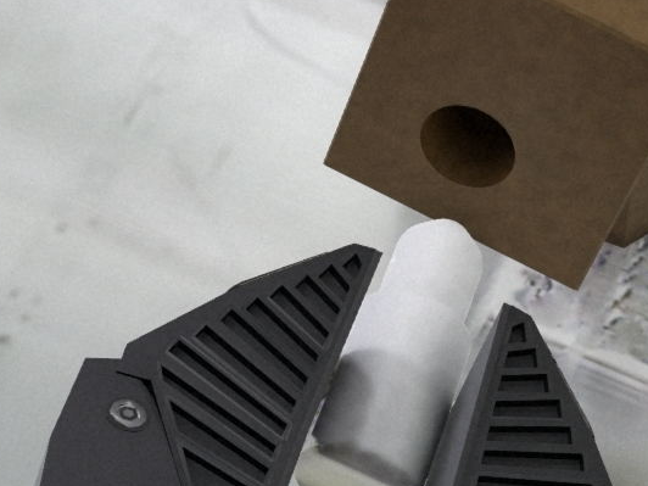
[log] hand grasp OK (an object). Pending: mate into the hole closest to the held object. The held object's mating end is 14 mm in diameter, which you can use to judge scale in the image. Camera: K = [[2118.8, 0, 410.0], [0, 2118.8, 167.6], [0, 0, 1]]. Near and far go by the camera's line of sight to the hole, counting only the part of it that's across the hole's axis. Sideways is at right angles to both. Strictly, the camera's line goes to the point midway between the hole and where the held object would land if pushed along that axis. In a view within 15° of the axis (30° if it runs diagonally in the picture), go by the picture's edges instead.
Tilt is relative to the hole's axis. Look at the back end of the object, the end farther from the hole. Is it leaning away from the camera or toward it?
Away
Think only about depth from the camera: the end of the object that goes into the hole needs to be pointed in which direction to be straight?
Away from the camera
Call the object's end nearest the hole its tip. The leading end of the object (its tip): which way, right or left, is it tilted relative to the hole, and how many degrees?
Left, 6°
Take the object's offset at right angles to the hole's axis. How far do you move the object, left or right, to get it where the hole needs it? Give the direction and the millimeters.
4 mm left
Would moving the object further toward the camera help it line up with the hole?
Yes
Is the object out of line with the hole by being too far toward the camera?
No
